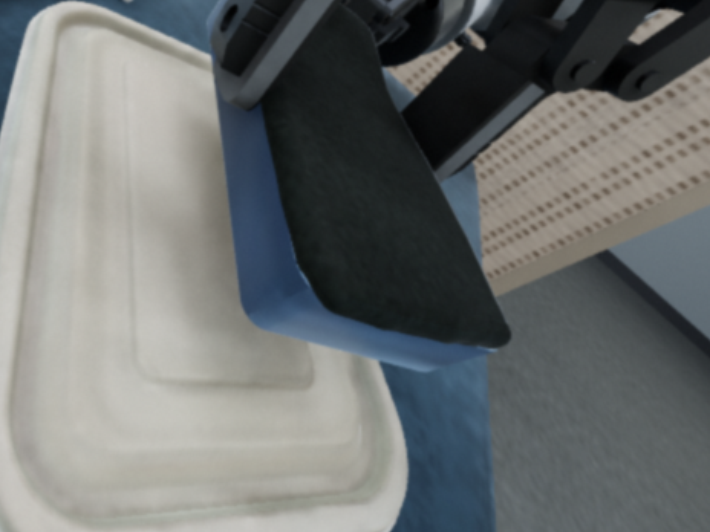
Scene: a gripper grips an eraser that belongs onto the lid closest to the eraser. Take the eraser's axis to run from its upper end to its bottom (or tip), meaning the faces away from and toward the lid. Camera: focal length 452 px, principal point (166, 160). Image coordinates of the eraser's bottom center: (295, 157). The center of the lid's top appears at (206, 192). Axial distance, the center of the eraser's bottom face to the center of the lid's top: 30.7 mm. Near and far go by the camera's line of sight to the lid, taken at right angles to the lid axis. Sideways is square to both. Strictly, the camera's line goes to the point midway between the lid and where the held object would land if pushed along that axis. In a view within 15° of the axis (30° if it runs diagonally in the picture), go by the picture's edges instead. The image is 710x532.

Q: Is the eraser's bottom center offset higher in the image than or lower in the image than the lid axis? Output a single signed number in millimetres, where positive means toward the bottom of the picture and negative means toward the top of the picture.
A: 10.5

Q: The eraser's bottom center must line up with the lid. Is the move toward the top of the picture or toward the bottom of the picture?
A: Up

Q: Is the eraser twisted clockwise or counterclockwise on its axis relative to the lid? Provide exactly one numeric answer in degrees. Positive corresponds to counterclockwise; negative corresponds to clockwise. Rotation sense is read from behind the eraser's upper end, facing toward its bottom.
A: -5

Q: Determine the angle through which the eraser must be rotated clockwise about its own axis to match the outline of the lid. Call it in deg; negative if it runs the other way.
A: -5

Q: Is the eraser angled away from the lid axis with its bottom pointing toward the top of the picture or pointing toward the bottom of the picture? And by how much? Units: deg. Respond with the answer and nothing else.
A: 1 degree up

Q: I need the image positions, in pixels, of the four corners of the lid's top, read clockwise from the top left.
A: (122, 53), (242, 102), (325, 391), (134, 376)

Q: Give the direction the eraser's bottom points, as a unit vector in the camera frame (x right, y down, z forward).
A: [-0.51, 0.59, 0.63]

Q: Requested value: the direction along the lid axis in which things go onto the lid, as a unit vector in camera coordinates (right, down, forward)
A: [-0.50, 0.60, 0.63]

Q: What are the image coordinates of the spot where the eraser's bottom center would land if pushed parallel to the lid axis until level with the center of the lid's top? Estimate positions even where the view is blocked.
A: (230, 215)
